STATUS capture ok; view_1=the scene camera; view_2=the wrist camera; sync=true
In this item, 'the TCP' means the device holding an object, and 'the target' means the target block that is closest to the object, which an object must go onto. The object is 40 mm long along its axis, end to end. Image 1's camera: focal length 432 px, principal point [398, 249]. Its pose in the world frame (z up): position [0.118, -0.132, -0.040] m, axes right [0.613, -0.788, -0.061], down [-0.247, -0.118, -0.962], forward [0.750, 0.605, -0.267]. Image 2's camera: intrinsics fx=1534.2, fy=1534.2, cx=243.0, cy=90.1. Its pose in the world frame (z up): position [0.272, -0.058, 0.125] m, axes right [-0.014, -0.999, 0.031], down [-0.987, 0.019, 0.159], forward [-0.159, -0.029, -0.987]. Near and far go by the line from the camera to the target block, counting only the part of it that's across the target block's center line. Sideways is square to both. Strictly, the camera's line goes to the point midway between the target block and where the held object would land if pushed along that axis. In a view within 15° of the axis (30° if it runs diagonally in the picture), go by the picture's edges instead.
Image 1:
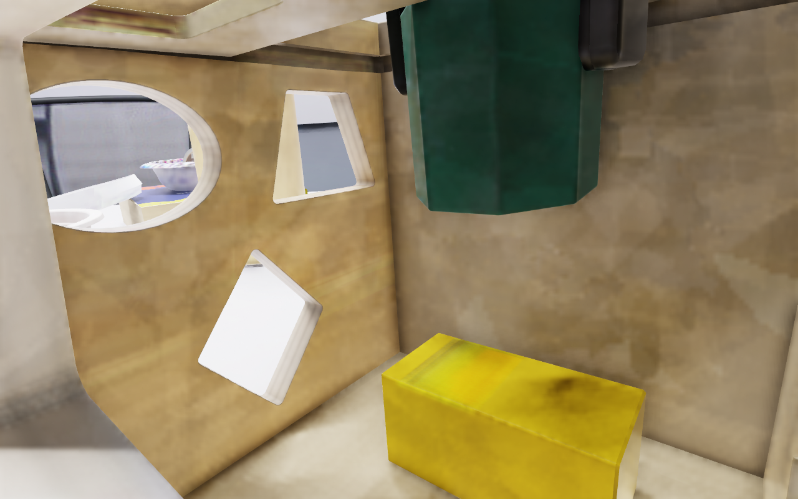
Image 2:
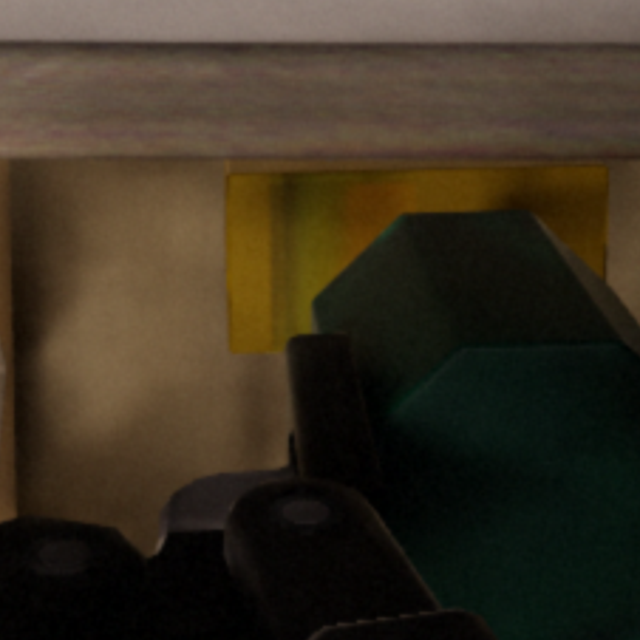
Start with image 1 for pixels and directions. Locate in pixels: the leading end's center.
[502, 192]

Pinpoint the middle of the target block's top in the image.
[504, 380]

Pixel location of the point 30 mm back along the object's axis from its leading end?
[496, 49]

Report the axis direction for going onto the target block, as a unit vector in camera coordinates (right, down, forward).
[0.06, 0.96, 0.27]

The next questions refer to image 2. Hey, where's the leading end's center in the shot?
[460, 352]

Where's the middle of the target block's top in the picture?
[418, 260]

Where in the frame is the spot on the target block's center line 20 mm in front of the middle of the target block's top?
[438, 298]

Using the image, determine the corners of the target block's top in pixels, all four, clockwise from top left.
[225, 172], [611, 164], [606, 347], [228, 356]

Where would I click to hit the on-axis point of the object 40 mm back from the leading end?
[528, 518]

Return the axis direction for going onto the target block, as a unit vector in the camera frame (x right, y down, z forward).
[-0.03, -0.16, 0.99]

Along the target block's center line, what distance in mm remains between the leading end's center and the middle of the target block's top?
47.5 mm

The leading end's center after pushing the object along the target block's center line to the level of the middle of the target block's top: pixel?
[408, 251]

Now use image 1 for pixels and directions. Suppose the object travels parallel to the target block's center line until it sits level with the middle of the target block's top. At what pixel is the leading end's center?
[501, 376]

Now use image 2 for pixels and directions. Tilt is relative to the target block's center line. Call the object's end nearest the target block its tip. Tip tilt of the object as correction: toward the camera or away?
As correction, the tip should be tilted 4° away from the camera.

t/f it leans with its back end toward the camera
false

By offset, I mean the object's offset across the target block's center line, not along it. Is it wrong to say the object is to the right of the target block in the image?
Yes

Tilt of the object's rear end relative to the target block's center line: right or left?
left

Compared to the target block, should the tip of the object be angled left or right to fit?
Left.

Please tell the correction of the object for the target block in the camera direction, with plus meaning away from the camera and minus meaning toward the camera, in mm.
+2.1 mm

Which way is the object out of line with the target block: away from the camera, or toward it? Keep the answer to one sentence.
It is out of line toward the camera.

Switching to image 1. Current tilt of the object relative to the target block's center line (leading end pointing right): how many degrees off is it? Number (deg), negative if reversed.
2

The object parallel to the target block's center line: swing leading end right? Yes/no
no
